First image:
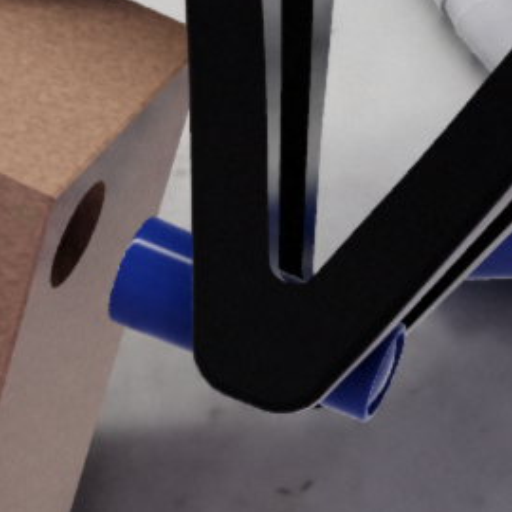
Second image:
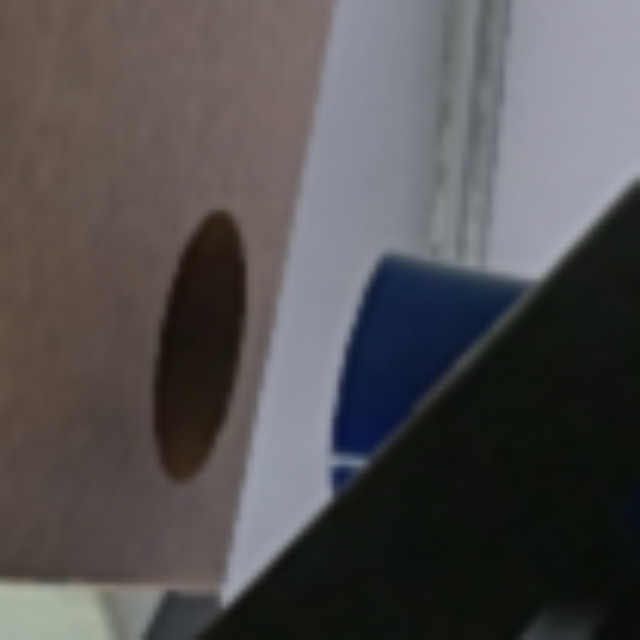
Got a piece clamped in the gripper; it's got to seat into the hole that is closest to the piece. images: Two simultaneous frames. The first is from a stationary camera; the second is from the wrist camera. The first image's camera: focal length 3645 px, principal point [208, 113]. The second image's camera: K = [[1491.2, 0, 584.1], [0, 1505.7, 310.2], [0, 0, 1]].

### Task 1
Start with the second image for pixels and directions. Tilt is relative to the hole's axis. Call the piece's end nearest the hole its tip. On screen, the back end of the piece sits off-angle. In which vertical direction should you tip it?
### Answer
Up

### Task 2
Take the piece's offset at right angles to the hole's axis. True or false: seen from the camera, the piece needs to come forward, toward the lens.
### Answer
True
